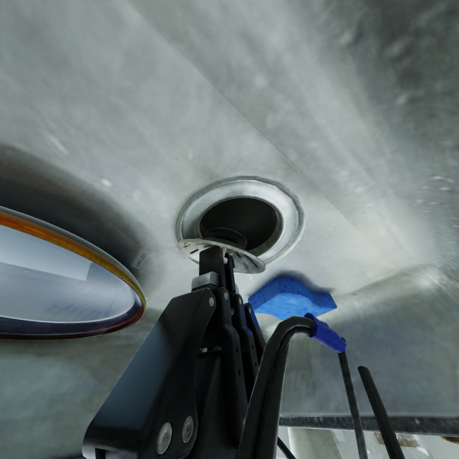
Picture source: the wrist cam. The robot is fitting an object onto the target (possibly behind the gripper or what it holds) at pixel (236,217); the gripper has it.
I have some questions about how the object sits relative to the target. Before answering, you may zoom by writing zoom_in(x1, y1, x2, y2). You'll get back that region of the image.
zoom_in(160, 140, 330, 310)
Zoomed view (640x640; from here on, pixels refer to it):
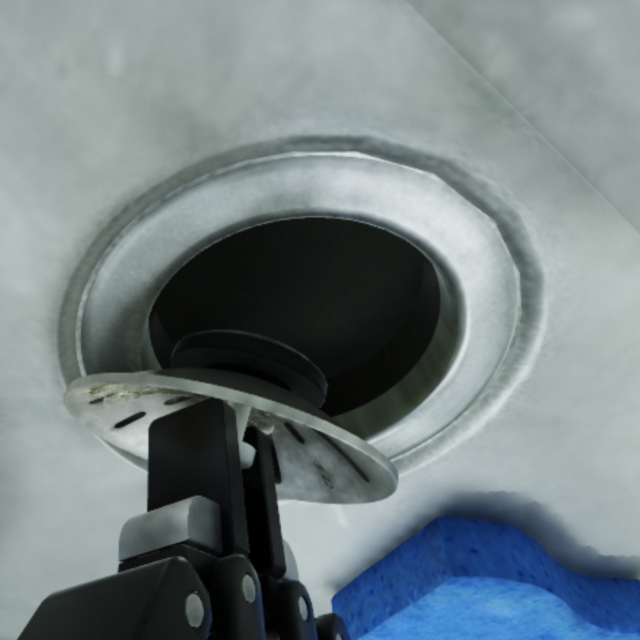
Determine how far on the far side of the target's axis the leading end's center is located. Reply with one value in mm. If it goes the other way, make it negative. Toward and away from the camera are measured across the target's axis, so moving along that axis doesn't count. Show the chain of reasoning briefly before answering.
Leading end at (252, 361), target at (288, 293)
Gap along the axis ≈ 30.4 mm
Pushed straight on, it lands at (246, 293)
Its miss has a component of 5.6 px to the near side
Scale that way ≈ 2.56 px/mm
Offset = 5.6 / 2.56 = 2.2 mm
Final answer: -2.2
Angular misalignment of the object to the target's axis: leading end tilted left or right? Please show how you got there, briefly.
Leading end at (252, 361)
10 mm back along its center line: (243, 395)
If it were straight, that would be at (255, 388)
The difference has a component of 13.2 px left
At about 3.86 px/mm, that's 13.2 / 3.86 = 3.4 mm
Its back end leans asin(3.4 / 10) = 20° that way, so its leading end points right
Final answer: right
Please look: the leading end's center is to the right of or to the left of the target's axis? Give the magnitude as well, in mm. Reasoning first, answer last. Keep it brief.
Leading end at (252, 361), target at (288, 293)
Gap along the axis ≈ 30.4 mm
Pushed straight on, it lands at (246, 293)
Its miss has a component of 41.4 px left
Scale that way ≈ 3.21 px/mm
Offset = 41.4 / 3.21 = 12.9 mm
Final answer: 12.9 mm left
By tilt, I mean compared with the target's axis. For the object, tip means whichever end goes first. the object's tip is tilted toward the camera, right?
yes
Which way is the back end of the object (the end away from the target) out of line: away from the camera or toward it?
Away from the camera
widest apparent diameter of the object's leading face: 141 px
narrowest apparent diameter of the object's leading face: 56 px
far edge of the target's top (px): (298, 384)
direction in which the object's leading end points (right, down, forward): [0.24, -0.87, 0.43]
